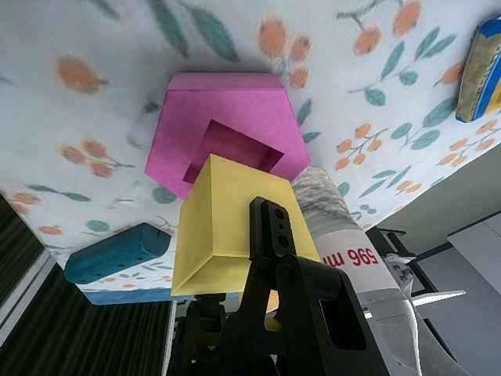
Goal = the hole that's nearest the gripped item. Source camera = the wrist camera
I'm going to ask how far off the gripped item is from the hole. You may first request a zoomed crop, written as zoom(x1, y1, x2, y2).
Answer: zoom(130, 50, 380, 300)
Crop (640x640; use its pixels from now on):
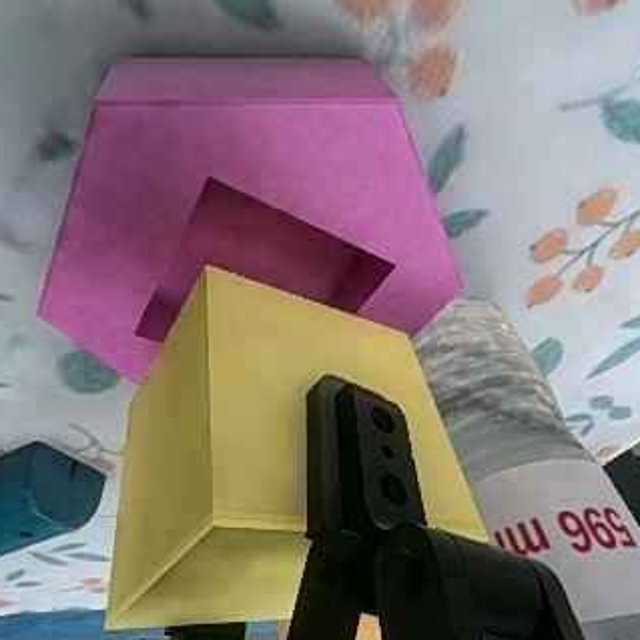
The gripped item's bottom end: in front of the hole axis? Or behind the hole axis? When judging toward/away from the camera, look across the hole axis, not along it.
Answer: behind
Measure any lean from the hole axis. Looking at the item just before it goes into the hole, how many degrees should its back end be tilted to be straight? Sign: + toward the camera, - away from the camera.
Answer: +3°
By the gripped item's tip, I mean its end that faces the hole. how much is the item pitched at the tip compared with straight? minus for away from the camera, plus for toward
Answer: +3°
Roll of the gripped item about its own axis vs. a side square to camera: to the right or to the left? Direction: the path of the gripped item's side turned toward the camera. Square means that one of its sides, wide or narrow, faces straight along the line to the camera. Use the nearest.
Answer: right
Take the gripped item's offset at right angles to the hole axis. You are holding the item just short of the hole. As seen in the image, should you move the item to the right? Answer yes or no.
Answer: Yes
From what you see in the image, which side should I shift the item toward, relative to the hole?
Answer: The right
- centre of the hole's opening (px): [262, 301]
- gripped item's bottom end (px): [265, 370]
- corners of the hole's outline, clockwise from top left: [208, 174], [396, 265], [296, 382], [133, 335]
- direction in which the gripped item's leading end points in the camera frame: [-0.15, -0.76, 0.63]
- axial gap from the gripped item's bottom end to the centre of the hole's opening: 26.0 mm
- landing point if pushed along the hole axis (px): [260, 319]
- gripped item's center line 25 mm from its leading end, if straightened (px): [271, 431]
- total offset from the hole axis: 9.2 mm
